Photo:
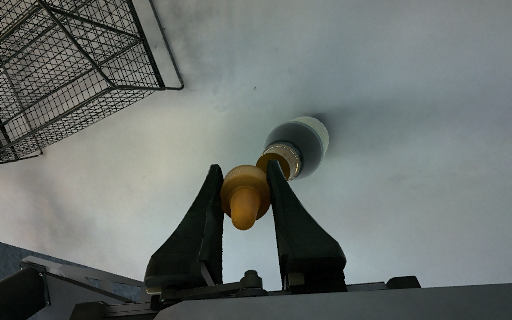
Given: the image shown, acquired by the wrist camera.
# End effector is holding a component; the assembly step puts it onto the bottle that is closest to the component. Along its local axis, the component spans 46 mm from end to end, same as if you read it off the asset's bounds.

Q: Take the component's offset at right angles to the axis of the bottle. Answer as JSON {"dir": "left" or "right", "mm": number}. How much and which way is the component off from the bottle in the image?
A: {"dir": "left", "mm": 11.4}

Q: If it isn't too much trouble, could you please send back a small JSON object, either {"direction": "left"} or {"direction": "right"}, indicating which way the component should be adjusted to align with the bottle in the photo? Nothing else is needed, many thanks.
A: {"direction": "right"}

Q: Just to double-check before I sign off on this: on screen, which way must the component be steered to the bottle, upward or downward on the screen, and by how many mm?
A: Upward, 6.9 mm

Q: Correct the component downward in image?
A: No

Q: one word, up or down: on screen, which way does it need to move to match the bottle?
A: up

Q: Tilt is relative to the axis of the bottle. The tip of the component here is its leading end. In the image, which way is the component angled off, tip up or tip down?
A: Tip up

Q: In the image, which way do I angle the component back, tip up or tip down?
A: Tip down

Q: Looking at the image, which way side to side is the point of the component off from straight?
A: Left
